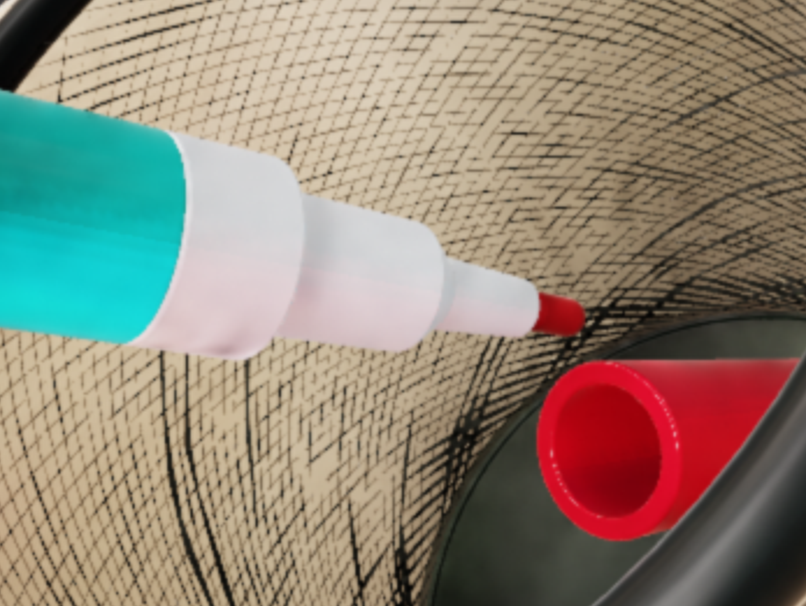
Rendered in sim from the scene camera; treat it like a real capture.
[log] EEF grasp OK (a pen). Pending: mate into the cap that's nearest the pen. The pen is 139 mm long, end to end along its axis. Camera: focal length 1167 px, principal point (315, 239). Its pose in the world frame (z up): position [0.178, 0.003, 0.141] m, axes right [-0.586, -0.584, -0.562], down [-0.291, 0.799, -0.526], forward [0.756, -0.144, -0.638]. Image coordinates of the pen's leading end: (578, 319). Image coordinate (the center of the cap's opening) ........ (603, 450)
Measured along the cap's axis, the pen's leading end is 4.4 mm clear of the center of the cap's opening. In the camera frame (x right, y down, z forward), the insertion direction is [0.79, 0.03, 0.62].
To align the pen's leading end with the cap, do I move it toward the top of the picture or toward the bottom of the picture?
Down
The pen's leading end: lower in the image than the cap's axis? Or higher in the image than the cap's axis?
Higher
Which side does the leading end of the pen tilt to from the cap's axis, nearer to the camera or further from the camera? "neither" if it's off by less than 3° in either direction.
Nearer
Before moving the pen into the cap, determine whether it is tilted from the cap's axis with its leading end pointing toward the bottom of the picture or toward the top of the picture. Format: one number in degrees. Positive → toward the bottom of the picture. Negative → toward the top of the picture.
+9.5
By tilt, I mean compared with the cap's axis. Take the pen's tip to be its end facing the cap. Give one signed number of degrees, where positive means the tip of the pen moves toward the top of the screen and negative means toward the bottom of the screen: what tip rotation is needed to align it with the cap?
9.5
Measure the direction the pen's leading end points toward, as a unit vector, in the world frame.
[-0.16, -0.43, -0.89]
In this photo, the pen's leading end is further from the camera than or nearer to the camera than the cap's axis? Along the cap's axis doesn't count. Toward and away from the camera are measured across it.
Nearer
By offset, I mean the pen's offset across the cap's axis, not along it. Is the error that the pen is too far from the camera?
No
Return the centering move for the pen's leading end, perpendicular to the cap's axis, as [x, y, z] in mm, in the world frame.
[-3.2, 10.2, -6.3]
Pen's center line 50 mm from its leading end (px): (56, 220)
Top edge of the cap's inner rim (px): (595, 383)
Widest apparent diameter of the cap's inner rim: 135 px
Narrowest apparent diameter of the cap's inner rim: 105 px
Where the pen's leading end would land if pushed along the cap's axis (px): (609, 318)
